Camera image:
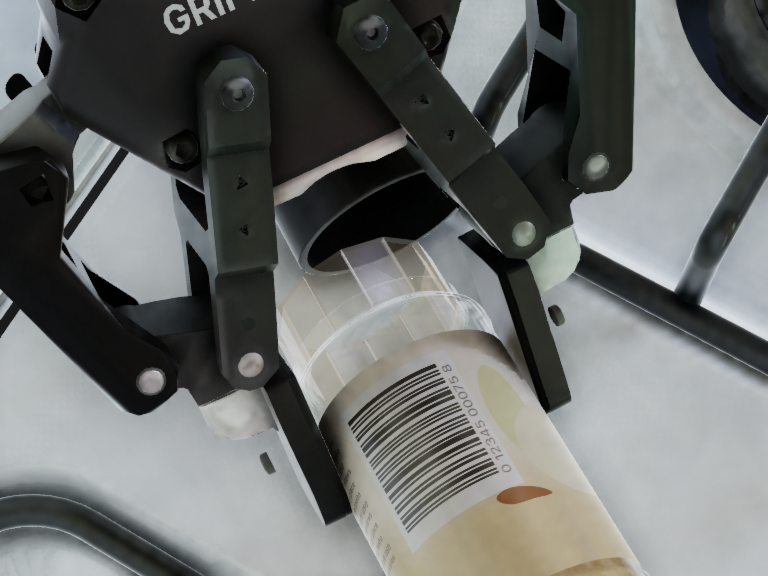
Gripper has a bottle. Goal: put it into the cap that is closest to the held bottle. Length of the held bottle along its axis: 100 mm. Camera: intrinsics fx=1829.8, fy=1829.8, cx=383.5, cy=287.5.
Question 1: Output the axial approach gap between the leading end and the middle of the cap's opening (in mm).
11
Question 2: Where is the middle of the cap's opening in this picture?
(389, 221)
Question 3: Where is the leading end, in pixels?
(353, 297)
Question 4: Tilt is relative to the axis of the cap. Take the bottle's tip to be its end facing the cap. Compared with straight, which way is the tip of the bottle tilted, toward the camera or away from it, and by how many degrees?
Away from the camera, 14°
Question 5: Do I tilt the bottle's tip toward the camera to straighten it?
Yes.
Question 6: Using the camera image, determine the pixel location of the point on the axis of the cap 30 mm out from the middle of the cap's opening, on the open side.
(453, 337)
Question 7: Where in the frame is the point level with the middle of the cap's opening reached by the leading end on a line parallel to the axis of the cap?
(331, 256)
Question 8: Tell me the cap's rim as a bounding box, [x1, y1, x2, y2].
[307, 168, 470, 271]
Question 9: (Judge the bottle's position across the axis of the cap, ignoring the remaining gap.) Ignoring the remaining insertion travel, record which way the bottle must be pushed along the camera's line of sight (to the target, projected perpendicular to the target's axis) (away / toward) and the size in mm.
Toward, 2 mm
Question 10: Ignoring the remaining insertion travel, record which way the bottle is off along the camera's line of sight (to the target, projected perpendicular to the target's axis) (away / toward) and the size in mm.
Away, 2 mm
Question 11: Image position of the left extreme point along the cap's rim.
(308, 265)
